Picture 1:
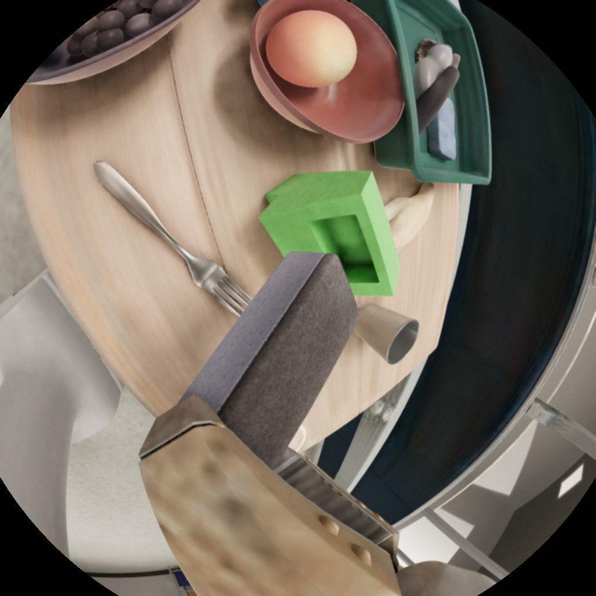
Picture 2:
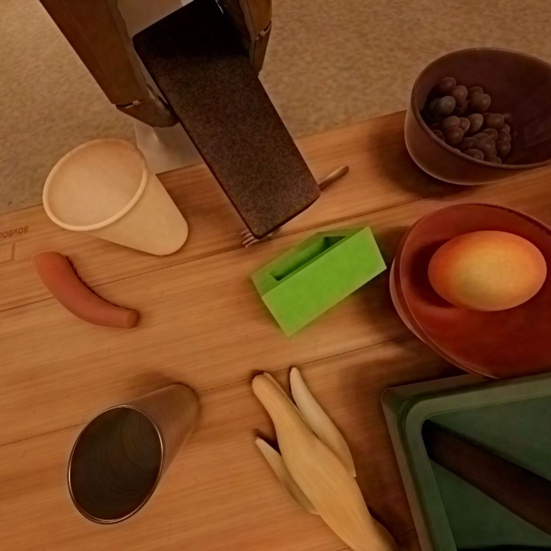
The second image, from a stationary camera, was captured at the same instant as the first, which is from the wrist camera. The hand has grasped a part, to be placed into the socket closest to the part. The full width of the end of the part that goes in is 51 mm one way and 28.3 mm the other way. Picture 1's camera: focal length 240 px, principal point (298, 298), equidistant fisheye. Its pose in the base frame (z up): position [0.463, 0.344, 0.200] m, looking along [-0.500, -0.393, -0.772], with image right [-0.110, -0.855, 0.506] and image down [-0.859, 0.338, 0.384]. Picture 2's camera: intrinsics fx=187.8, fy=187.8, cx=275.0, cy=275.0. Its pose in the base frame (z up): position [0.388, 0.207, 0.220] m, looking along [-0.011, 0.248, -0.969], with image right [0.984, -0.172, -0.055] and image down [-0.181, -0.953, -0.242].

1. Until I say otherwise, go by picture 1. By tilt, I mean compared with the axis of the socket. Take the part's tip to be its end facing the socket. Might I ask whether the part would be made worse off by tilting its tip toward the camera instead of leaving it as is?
Yes
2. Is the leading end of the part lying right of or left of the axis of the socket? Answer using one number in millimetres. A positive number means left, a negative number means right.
1.8
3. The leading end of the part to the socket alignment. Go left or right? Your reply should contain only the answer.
Right
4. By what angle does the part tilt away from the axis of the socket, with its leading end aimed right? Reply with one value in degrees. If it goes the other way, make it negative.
6
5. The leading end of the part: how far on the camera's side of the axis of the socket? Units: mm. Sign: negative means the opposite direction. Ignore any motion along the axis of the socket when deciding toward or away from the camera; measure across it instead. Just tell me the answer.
0.6
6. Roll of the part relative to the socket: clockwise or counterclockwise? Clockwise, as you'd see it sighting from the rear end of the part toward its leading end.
Clockwise
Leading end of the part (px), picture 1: (329, 282)
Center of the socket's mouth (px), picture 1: (345, 253)
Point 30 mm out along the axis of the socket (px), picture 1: (330, 287)
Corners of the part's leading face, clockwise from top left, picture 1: (293, 249), (339, 252), (360, 312), (322, 304)
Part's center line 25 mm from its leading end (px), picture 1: (308, 317)
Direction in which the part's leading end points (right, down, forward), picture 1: [0.50, -0.75, 0.43]
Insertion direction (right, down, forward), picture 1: [0.40, -0.76, 0.51]
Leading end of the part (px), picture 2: (286, 221)
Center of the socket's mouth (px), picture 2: (304, 256)
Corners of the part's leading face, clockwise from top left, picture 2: (258, 238), (322, 197), (309, 208), (257, 241)
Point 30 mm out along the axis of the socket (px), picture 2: (283, 219)
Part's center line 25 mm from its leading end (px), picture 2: (267, 189)
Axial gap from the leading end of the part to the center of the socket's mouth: 27.5 mm
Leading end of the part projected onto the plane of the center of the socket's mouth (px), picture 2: (305, 255)
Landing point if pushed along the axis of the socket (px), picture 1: (343, 251)
